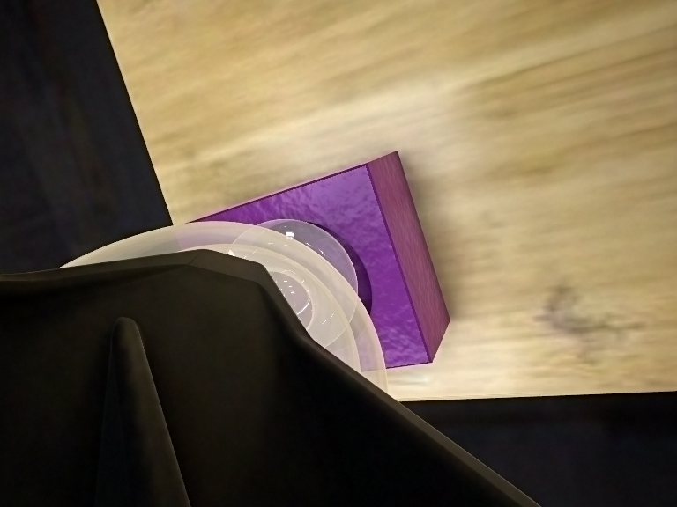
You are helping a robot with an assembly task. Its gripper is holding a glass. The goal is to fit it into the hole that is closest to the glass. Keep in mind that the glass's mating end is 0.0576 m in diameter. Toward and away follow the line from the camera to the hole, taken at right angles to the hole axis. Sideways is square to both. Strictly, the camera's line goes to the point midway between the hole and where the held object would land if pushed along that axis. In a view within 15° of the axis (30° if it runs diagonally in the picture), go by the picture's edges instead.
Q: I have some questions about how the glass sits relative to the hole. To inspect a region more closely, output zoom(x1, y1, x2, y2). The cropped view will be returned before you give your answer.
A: zoom(160, 150, 400, 390)
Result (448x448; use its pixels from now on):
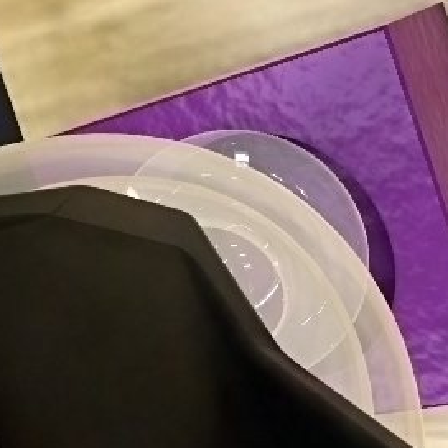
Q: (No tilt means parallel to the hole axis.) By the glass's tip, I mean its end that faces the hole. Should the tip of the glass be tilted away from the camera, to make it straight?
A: No
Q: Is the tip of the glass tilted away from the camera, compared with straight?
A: Yes
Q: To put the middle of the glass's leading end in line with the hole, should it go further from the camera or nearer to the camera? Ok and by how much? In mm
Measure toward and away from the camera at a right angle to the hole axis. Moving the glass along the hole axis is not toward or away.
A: 0 mm
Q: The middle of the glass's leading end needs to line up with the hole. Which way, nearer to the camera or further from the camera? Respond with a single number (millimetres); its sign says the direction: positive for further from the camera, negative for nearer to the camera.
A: 0
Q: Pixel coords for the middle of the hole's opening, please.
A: (269, 260)
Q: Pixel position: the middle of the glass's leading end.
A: (239, 257)
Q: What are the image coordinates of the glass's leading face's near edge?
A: (336, 174)
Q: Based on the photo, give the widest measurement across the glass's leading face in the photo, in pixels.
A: 260 px
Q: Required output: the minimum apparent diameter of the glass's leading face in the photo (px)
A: 242 px
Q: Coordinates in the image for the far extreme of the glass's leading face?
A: (148, 333)
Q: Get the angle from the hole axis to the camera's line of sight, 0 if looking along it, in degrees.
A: 33°
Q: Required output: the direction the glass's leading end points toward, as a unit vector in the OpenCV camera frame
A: [0.11, -0.23, 0.97]
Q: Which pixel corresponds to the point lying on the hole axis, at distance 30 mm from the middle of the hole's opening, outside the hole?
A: (205, 313)
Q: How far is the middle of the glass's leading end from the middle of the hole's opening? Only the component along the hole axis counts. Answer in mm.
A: 8 mm
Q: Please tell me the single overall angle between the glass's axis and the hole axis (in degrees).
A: 16°
